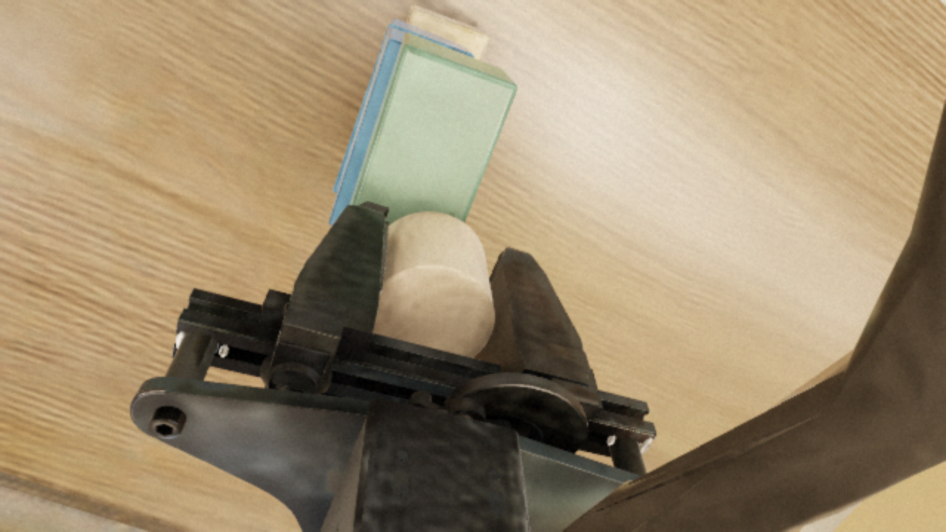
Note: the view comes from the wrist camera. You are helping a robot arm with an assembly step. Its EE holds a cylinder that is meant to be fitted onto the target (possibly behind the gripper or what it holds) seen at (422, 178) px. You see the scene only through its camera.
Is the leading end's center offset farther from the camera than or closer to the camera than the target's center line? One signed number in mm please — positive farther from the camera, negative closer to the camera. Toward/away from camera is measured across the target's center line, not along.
22.9

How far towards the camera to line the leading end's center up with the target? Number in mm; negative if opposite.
22.9

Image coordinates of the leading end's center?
(429, 261)

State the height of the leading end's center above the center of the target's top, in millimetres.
1.8 mm

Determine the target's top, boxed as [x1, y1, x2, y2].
[333, 42, 520, 294]

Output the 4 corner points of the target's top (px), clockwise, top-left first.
(404, 42), (520, 86), (438, 294), (333, 263)

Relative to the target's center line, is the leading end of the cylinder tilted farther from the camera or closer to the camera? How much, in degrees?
closer, 3°

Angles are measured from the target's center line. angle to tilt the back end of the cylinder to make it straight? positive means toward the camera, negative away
+3°

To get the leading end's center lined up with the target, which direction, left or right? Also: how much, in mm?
0.0 mm

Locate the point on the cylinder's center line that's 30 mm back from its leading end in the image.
(431, 320)

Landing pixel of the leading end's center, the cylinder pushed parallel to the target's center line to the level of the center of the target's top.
(428, 258)

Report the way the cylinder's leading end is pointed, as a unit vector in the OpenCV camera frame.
[-0.08, -0.46, 0.88]
